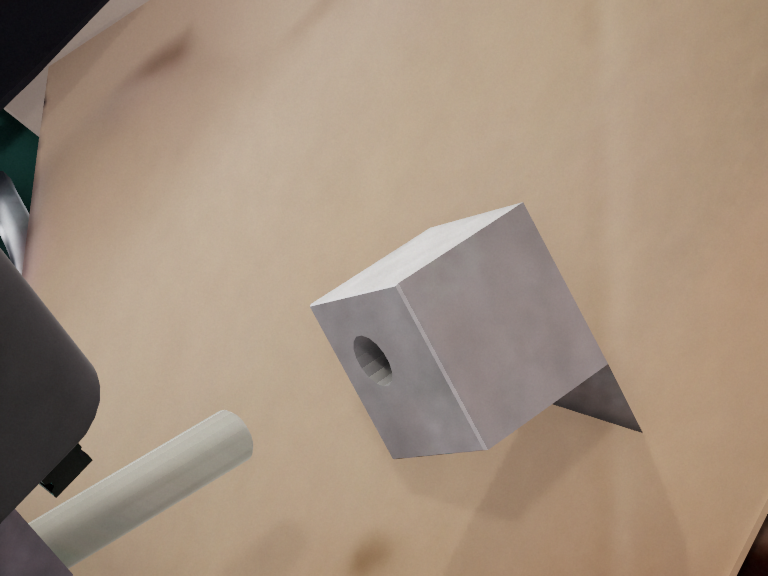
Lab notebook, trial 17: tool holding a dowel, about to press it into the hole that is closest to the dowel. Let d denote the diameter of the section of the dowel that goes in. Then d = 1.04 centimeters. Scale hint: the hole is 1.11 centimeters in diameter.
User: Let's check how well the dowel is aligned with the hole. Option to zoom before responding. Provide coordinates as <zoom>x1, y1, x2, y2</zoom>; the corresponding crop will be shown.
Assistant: <zoom>30, 150, 430, 550</zoom>
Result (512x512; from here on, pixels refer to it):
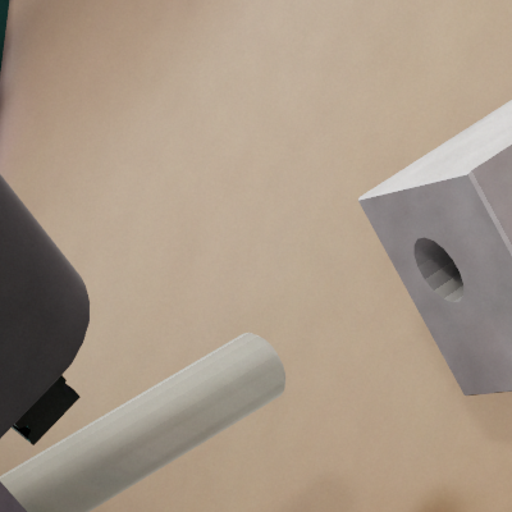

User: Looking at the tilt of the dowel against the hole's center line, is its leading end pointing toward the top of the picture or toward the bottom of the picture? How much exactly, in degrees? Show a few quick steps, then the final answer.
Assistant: Leading end at x=267, y=361
30 mm back along its center line: x=101, y=460
If it were straight, that would be at x=104, y=469
The difference has a component of 9.1 px toward the top of the picture
At about 7.07 px/mm, that's 9.1 / 7.07 = 1.3 mm
Its tail end leans asin(1.3 / 30) = 2° that way, so its leading end points toward the bottom of the picture
Answer: 2° down

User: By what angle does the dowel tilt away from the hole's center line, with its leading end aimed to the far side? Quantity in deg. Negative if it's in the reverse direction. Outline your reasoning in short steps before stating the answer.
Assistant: Leading end at x=267, y=361
30 mm back along its center line: x=101, y=460
If it were straight, that would be at x=104, y=469
The difference has a component of 2.4 px to the near side
At about 2.39 px/mm, that's 2.4 / 2.39 = 1.0 mm
Its tail end leans asin(1.0 / 30) = 2° that way, so its leading end points to the far side
Answer: +2

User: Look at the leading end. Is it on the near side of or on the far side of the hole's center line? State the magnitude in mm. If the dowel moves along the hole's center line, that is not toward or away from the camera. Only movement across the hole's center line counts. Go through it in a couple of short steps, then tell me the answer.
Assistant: Leading end at x=267, y=361, hole at x=438, y=270
Gap along the axis ≈ 30.7 mm
Pushed straight in, it lands at x=422, y=258
Its miss has a component of 6.7 px to the far side
Scale that way ≈ 3.01 px/mm
Offset = 6.7 / 3.01 = 2.2 mm
Answer: 2.2 mm to the far side

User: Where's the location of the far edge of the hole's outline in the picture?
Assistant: x=424, y=279

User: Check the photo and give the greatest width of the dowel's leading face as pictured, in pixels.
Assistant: 73

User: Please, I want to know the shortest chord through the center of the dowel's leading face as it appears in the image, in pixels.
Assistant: 31

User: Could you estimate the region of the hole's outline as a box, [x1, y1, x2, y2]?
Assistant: [414, 237, 463, 302]

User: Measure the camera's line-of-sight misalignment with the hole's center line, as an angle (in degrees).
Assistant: 63

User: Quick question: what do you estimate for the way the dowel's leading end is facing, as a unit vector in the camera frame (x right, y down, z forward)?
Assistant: [0.75, -0.43, 0.50]
